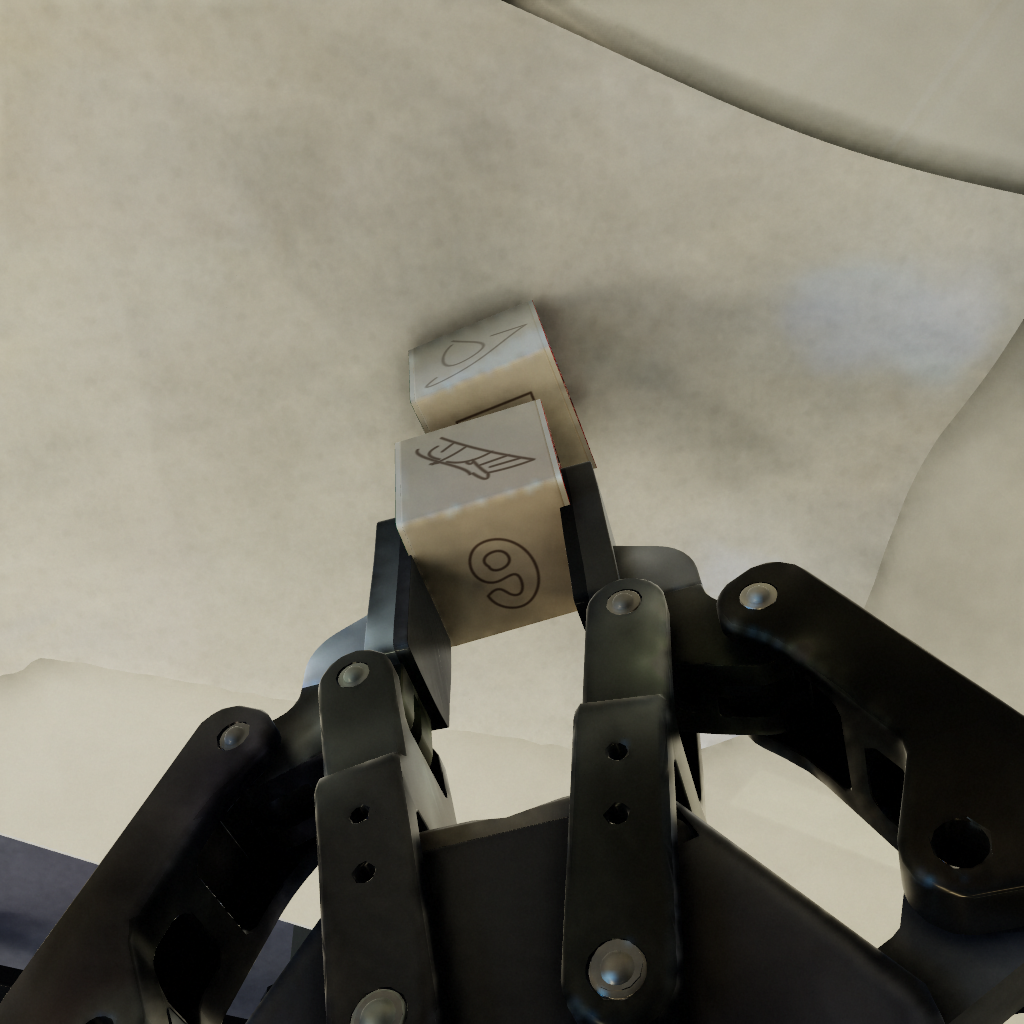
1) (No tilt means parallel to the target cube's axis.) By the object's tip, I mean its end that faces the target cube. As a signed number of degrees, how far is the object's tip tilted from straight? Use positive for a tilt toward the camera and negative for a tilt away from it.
+4°
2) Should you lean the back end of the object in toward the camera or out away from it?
toward
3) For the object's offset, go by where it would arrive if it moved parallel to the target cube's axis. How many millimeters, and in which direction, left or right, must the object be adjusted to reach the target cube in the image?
5.2 mm, right
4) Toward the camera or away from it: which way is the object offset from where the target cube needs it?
Away
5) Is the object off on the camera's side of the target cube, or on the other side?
the other side
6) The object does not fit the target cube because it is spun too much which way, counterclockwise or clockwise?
clockwise
